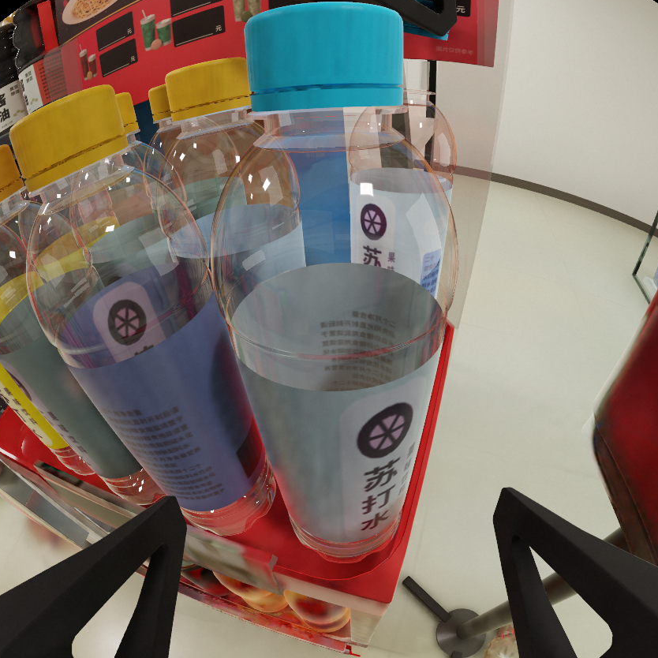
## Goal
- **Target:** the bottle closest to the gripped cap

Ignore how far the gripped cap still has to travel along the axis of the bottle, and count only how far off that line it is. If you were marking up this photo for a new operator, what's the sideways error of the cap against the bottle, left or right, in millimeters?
Right, 5.6 mm

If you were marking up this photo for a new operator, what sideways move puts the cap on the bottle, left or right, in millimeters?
Left, 5.6 mm

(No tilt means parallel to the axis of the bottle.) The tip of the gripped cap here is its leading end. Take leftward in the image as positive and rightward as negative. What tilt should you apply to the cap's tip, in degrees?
-8°

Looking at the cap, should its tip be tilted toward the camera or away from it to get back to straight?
toward

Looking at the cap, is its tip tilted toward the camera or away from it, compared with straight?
away
